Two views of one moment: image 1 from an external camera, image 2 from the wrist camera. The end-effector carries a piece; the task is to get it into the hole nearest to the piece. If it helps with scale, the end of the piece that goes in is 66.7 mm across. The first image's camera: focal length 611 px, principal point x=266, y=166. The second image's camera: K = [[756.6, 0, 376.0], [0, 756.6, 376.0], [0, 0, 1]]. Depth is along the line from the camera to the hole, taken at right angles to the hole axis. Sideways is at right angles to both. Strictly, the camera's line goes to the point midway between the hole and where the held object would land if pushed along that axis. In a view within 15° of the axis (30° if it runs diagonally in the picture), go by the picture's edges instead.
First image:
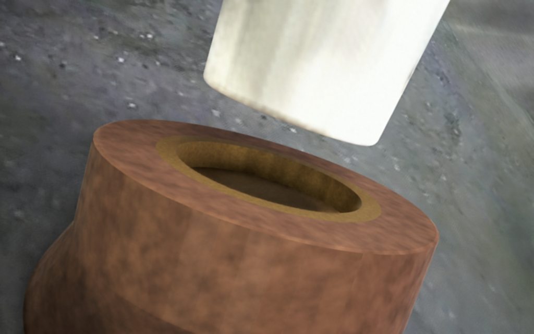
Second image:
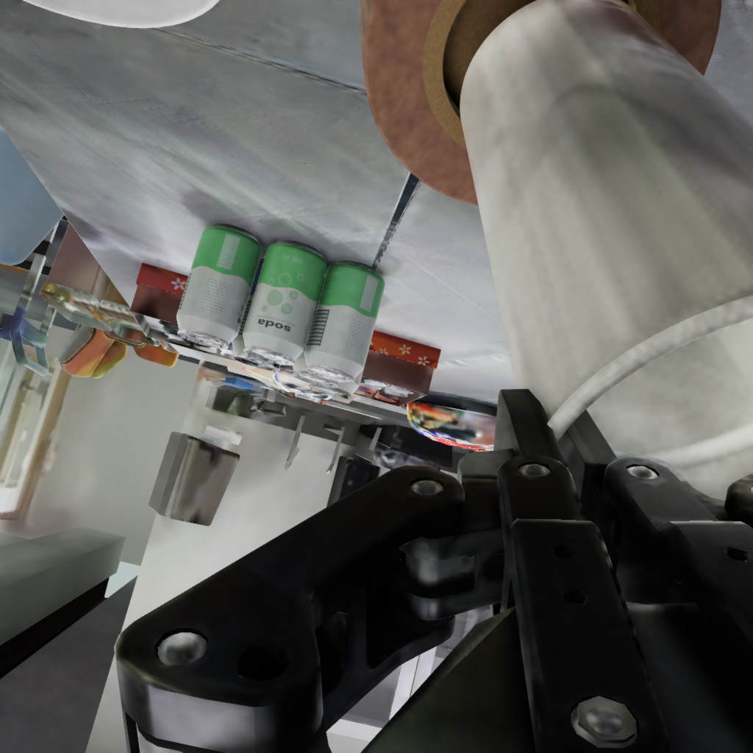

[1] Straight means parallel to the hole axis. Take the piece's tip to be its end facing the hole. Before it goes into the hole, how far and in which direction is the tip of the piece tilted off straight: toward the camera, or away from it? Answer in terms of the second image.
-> 5° toward the camera

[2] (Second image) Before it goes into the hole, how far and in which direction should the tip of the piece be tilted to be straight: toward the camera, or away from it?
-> 5° away from the camera

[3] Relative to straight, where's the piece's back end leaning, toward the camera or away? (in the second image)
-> It's leaning away from the camera.
